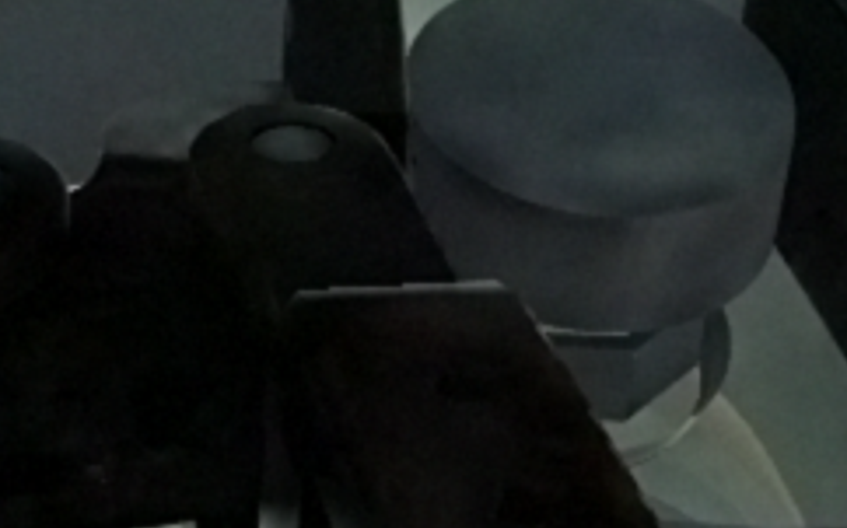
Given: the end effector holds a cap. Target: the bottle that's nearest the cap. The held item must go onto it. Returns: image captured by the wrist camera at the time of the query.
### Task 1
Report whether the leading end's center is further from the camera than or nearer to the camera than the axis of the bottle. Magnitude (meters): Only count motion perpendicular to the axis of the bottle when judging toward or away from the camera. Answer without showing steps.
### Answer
Nearer, 0.004 m
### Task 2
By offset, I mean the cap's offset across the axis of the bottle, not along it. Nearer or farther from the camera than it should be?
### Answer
nearer
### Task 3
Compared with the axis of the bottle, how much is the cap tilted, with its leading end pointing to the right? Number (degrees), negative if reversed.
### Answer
-0.3
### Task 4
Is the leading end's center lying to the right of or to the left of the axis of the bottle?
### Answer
Right
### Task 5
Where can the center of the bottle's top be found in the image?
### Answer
(565, 248)
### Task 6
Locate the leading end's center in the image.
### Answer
(582, 199)
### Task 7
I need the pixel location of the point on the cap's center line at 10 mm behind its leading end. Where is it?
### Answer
(596, 94)
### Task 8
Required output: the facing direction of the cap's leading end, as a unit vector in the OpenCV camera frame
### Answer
[0.01, 0.82, 0.58]
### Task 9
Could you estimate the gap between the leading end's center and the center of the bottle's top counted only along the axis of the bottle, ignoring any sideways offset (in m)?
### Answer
0.009 m
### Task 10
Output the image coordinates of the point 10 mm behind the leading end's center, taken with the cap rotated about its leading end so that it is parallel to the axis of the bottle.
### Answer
(595, 94)
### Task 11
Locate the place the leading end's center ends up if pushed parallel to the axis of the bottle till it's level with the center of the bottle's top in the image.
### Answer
(570, 287)
